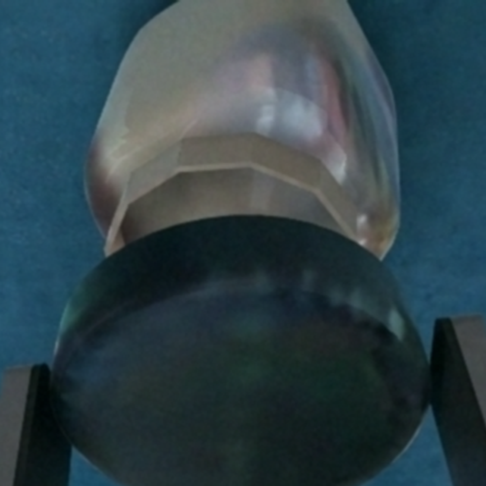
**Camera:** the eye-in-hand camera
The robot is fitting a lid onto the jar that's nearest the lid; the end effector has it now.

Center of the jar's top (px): (230, 269)
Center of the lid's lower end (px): (236, 362)
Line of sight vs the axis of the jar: 42 degrees
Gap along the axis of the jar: 45 mm
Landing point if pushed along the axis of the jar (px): (253, 211)

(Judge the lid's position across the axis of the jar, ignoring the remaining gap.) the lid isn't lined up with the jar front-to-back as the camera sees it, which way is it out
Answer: forward, toward the camera

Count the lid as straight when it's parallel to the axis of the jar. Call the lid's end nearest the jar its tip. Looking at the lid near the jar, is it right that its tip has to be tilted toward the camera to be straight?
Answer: Yes

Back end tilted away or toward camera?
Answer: toward

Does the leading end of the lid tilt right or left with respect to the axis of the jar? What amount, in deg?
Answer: Left, 7 degrees

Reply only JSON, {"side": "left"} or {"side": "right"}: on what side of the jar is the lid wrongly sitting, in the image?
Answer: {"side": "right"}
